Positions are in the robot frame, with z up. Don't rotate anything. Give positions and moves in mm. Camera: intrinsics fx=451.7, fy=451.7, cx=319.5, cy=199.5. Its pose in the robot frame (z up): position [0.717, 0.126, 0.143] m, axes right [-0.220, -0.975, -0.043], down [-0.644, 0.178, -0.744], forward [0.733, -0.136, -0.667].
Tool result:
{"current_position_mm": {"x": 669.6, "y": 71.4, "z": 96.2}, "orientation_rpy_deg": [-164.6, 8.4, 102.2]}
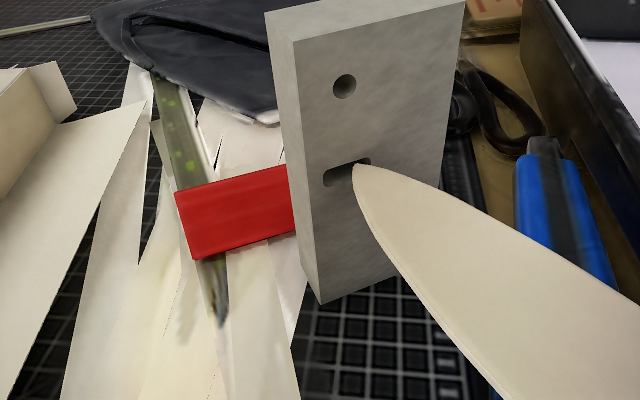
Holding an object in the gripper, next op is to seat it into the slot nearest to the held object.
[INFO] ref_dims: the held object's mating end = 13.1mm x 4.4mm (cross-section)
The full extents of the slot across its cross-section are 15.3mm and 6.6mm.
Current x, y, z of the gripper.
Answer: {"x": 669.6, "y": 71.4, "z": 96.2}
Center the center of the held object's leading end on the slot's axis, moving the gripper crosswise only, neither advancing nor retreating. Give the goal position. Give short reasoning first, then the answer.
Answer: Now at {"x": 669.6, "y": 71.4, "z": 96.2}
Move by {"x": -0.3, "y": 1.9, "z": -1.8}
x: 669.6 - 0.3 = 669.3
y: 71.4 + 1.9 = 73.3
z: 96.2 - 1.8 = 94.4
Final answer: {"x": 669.3, "y": 73.3, "z": 94.4}
